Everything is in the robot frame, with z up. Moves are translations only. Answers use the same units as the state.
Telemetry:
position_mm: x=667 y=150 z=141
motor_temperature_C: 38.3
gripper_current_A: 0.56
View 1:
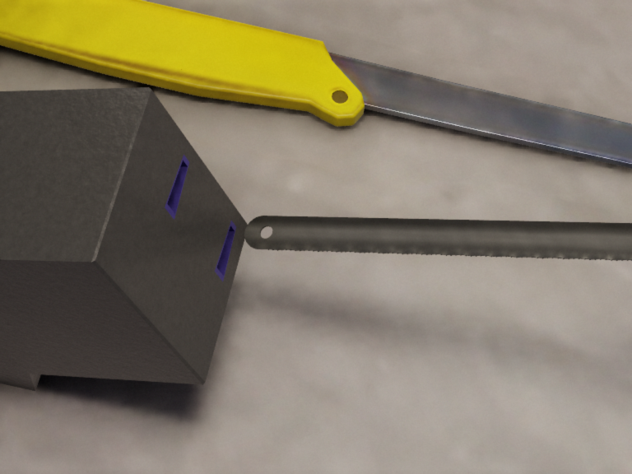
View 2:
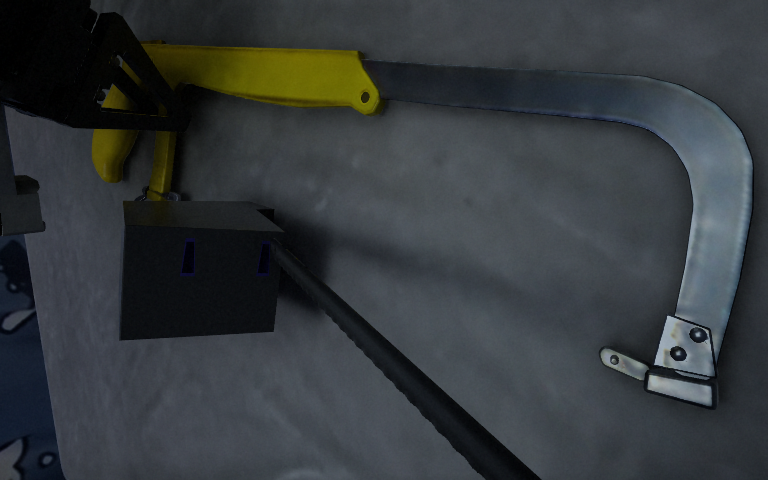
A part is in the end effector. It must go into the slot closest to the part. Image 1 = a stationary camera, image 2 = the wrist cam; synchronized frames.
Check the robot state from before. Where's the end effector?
x=667 y=150 z=141
